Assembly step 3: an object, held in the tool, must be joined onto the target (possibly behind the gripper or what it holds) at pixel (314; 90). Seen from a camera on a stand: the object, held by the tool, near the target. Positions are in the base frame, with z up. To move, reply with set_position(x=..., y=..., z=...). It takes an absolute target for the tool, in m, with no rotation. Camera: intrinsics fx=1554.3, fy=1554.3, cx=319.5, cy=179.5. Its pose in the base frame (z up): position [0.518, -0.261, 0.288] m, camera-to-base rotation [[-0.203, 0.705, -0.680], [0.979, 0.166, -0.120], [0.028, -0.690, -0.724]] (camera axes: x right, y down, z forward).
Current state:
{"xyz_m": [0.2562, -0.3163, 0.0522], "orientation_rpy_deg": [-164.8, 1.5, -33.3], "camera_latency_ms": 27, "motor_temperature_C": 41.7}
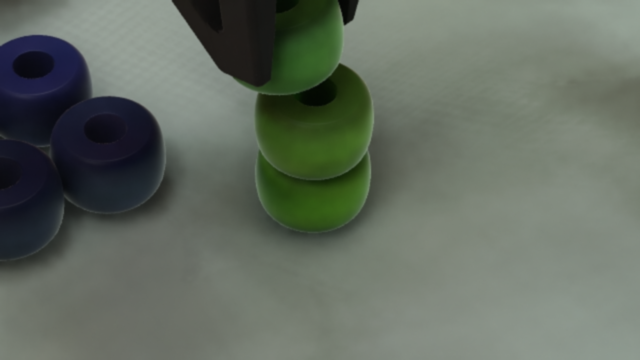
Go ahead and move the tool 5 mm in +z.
set_position(x=0.2562, y=-0.3163, z=0.0572)
